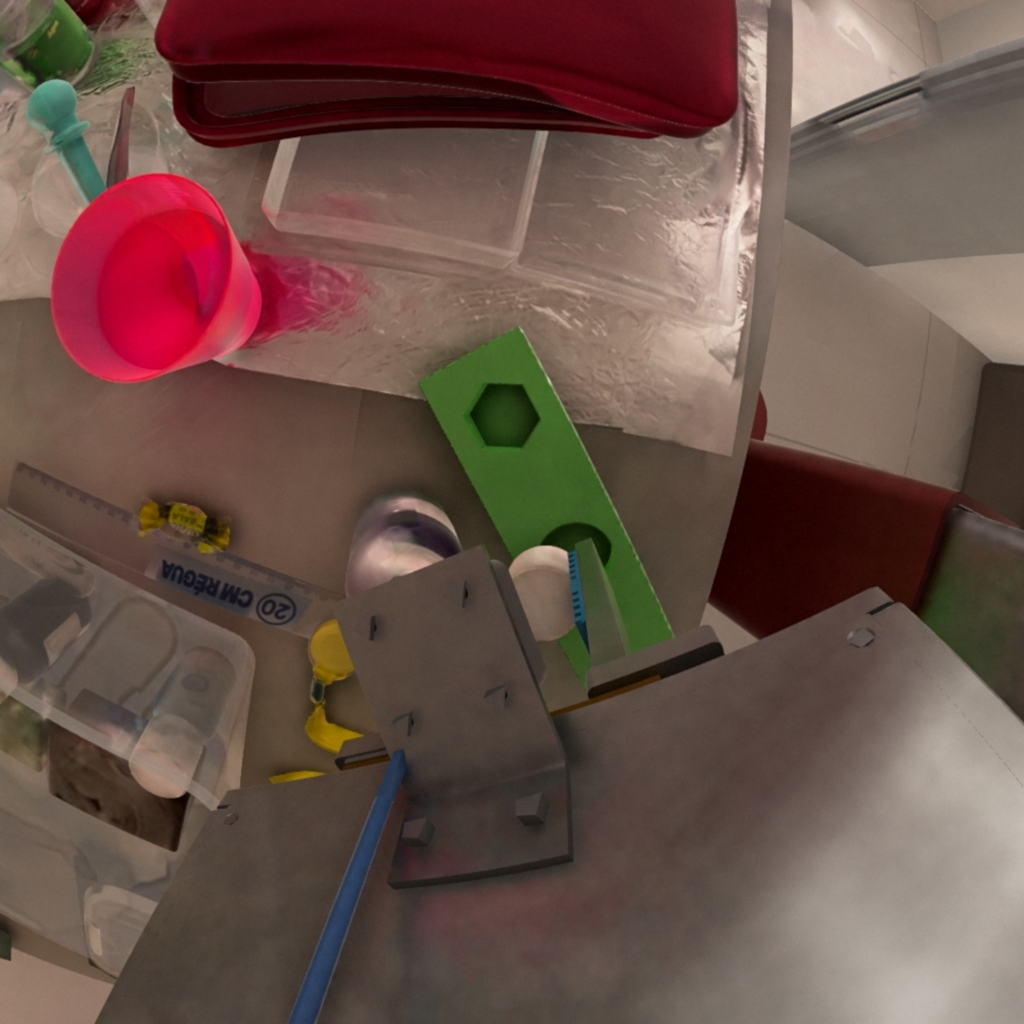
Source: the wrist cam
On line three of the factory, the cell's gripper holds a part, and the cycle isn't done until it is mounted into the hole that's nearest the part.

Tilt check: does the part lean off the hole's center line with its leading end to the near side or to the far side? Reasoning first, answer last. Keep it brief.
If it were straight, the part would be seen about 21° from end-on
It's seen about 20° from end-on
Its back end leans 21 - 20 = 1° to the near side, so its leading end points to the far side
Final answer: far side
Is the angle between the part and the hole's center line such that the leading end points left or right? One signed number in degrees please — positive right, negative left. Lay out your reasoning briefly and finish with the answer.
Leading end at (544, 581)
20 mm back along its center line: (540, 601)
If it were straight, that would be at (541, 603)
The difference has a component of 1.1 px left
At about 3.1 px/mm, that's 1.1 / 3.1 = 0.4 mm
Its back end leans asin(0.4 / 20) = 1° that way, so its leading end points right
Final answer: 1
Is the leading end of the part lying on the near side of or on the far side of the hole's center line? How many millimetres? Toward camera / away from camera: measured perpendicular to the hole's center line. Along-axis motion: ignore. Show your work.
Leading end at (544, 581), hole at (575, 558)
Gap along the axis ≈ 23.2 mm
Pushed straight in, it lands at (547, 560)
Its miss has a component of 3.3 px to the far side
Scale that way ≈ 2.38 px/mm
Offset = 3.3 / 2.38 = 1.4 mm
Final answer: far side, 1.4 mm
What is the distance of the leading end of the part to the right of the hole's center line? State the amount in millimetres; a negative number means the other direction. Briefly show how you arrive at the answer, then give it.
Leading end at (544, 581), hole at (575, 558)
Gap along the axis ≈ 23.2 mm
Pushed straight in, it lands at (547, 560)
Its miss has a component of 27.9 px left
Scale that way ≈ 2.5 px/mm
Offset = 27.9 / 2.5 = 11.2 mm
Final answer: -11.2
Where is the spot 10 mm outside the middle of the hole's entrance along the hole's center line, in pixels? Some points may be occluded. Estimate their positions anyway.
(575, 567)
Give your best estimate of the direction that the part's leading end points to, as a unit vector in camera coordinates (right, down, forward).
[0.12, -0.20, 0.97]
